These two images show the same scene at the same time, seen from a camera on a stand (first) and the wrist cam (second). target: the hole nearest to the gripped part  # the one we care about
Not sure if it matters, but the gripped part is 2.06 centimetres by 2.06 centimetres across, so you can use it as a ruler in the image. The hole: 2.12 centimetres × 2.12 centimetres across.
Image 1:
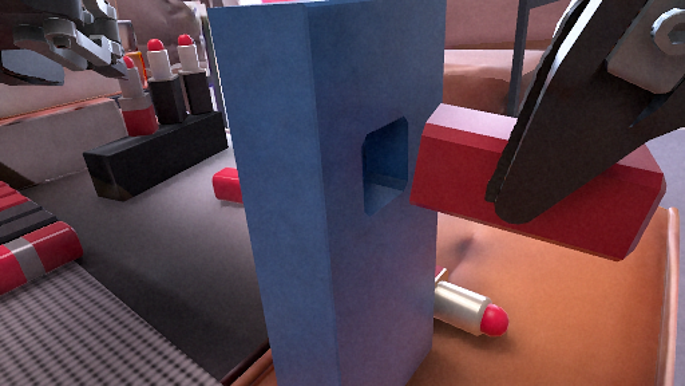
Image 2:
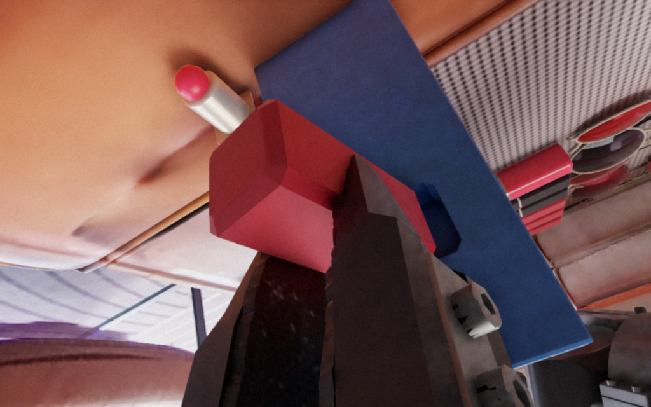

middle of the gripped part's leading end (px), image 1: (425, 152)
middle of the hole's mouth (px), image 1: (387, 165)
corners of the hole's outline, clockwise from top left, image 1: (360, 137), (408, 113), (408, 188), (364, 220)
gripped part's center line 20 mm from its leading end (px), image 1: (511, 173)
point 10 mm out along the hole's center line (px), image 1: (423, 173)
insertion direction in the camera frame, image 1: [-0.79, -0.22, 0.57]
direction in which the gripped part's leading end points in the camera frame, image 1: [-0.92, -0.26, 0.30]
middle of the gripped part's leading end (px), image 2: (390, 238)
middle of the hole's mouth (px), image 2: (409, 228)
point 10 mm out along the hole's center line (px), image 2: (398, 217)
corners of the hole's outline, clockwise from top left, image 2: (361, 212), (430, 178), (465, 247), (388, 281)
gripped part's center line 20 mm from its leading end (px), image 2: (336, 211)
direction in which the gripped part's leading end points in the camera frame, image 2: [0.68, 0.34, 0.64]
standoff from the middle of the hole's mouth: 8.4 mm
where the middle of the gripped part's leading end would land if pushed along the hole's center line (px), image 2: (400, 246)
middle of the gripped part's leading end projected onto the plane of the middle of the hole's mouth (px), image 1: (395, 147)
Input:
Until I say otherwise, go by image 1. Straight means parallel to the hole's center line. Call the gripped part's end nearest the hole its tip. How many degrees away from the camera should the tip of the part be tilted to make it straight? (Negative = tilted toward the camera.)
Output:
17.0°
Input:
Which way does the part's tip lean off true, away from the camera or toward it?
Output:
Toward
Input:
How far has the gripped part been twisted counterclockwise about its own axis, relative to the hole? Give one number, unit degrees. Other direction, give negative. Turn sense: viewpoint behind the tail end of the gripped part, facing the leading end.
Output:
-0.8
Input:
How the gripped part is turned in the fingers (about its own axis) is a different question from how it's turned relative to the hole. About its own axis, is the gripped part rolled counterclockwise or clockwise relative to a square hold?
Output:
clockwise
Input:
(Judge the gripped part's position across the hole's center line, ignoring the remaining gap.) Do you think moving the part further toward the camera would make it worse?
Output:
No
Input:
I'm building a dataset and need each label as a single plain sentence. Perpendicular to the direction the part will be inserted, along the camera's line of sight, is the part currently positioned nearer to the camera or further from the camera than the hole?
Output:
It is positioned further from the camera.
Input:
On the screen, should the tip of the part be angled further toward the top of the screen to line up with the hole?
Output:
No
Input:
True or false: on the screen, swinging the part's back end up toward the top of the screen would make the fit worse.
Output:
False
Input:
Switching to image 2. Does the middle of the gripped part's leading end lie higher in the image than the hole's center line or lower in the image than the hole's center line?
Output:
lower
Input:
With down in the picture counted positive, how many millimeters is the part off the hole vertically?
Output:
4.6 mm
